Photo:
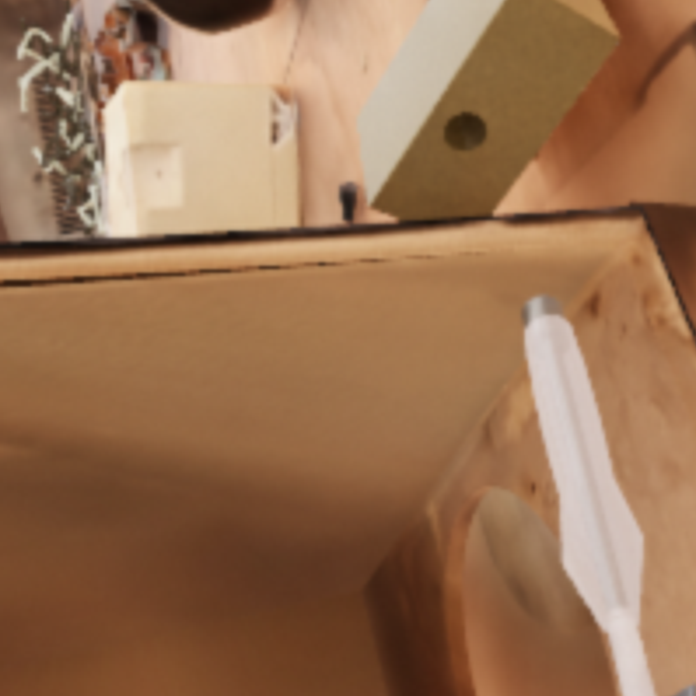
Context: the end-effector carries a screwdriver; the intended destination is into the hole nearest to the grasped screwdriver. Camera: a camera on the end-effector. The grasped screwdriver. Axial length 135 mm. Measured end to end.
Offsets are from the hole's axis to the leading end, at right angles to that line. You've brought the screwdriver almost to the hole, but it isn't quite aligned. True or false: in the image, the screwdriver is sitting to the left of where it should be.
False

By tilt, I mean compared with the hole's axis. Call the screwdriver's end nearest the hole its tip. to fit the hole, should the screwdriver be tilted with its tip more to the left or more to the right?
left

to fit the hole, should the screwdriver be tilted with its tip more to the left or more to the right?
left

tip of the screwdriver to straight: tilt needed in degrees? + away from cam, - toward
-1.5°
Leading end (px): (542, 310)
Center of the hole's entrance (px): (465, 132)
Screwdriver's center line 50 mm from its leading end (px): (588, 492)
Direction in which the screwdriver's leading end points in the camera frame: [-0.16, -0.65, 0.74]
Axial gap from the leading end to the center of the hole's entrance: 74.0 mm
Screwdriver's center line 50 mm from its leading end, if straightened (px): (597, 495)
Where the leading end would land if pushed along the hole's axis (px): (487, 126)
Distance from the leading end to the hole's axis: 5.8 mm
